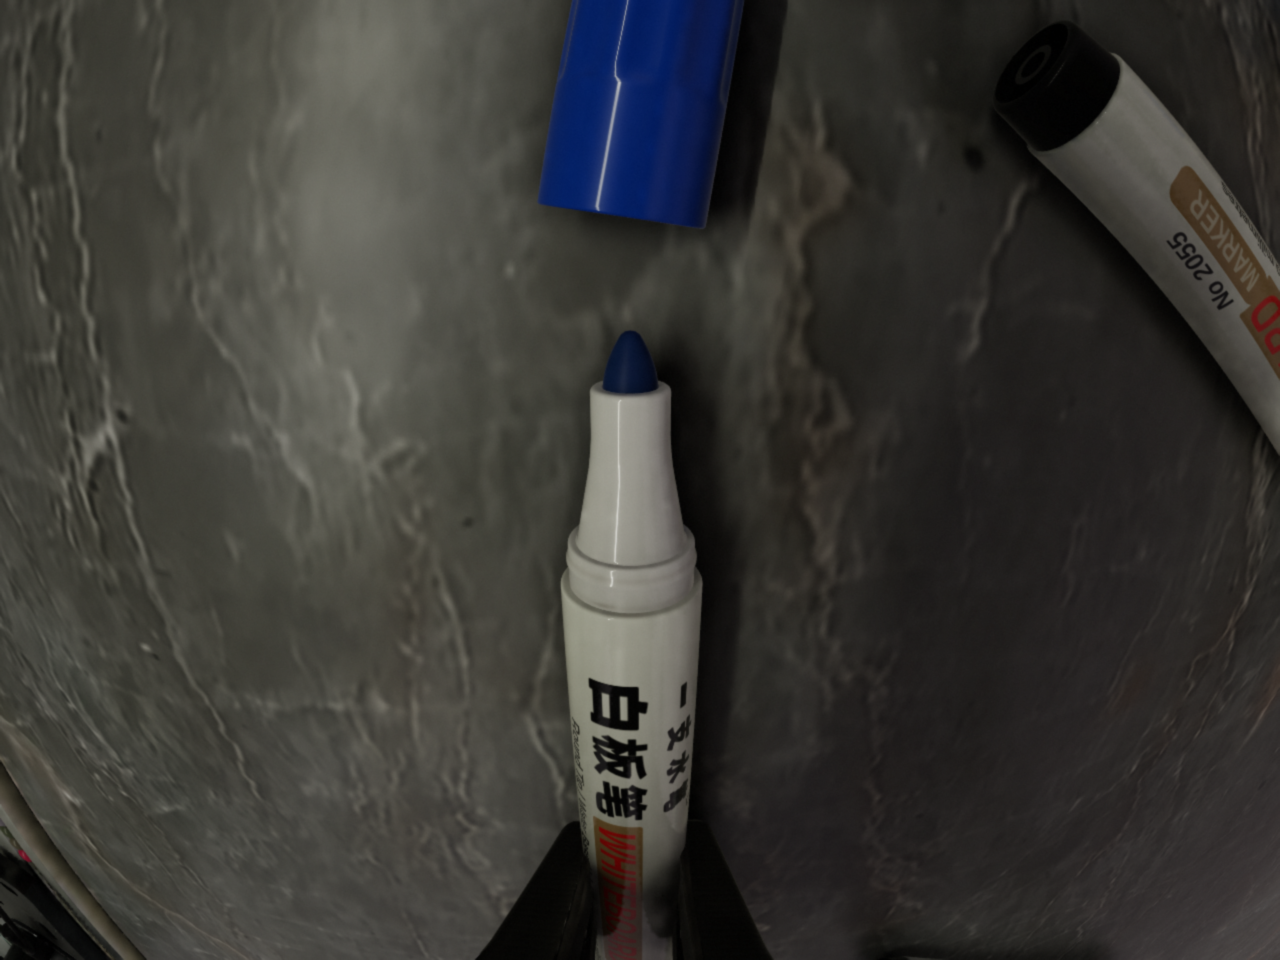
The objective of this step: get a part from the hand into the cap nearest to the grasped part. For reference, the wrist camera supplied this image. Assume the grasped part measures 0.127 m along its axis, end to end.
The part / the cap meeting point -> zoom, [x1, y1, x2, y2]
[460, 110, 970, 620]
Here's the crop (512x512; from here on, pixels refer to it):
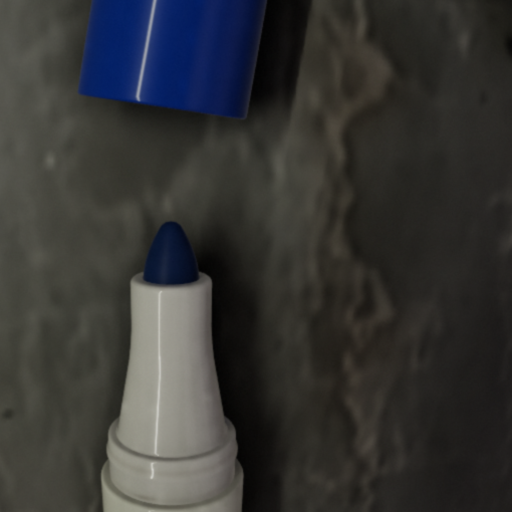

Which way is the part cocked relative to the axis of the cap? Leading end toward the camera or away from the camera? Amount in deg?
away, 1°

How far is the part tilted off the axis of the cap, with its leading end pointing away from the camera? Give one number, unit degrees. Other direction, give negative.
1

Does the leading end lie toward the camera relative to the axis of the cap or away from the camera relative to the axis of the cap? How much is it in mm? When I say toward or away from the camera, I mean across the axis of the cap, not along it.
Unclear from this view: somewhere between 12.0 mm toward and 2.0 mm away. A closer look or another angle would help.

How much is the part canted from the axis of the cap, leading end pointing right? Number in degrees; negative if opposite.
-9

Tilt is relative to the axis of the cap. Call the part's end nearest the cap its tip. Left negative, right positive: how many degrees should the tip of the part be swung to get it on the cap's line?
9°

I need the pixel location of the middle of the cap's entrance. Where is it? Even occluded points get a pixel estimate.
(161, 105)

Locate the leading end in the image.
(170, 221)

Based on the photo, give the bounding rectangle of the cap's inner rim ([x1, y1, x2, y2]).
[88, 95, 234, 117]

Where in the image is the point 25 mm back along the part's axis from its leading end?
(172, 481)

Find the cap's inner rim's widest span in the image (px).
147 px

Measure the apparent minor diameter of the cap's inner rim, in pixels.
3 px

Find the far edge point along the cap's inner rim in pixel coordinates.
(163, 104)

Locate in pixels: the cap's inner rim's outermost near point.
(160, 106)

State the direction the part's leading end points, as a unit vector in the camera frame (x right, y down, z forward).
[0.00, -0.92, -0.39]

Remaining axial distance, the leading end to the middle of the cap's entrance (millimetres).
9.3 mm

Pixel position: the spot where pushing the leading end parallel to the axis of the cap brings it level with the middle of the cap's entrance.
(189, 110)
